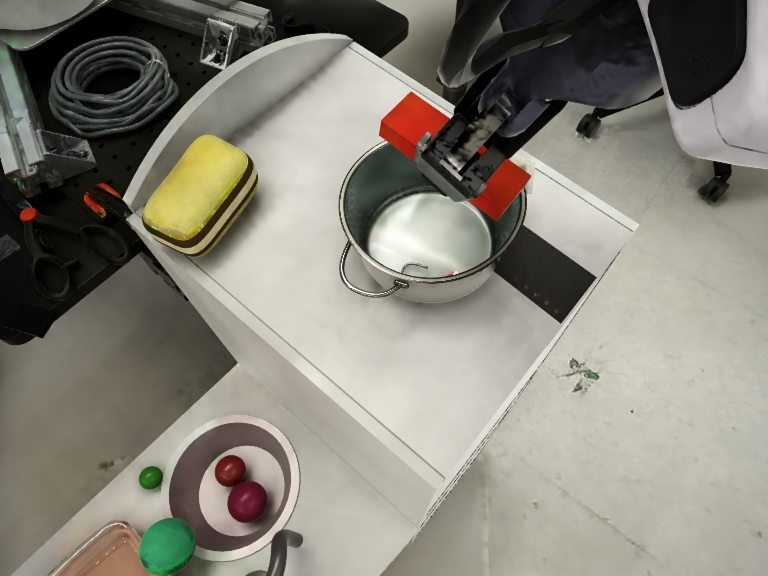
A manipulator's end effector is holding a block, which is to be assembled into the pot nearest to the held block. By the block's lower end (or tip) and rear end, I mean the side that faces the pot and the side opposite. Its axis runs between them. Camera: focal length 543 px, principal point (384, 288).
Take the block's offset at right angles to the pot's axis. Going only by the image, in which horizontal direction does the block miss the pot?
Rightward

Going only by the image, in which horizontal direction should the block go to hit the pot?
Leftward

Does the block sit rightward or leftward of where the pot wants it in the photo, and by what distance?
Rightward, 8.7 mm

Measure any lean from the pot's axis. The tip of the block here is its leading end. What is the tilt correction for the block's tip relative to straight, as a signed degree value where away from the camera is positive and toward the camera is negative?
-6°

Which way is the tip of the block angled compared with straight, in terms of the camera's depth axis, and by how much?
Away from the camera, 6°

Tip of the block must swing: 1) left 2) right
2

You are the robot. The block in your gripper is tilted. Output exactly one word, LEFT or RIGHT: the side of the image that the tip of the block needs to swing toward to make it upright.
RIGHT

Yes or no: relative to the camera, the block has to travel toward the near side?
Yes

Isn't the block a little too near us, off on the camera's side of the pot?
No
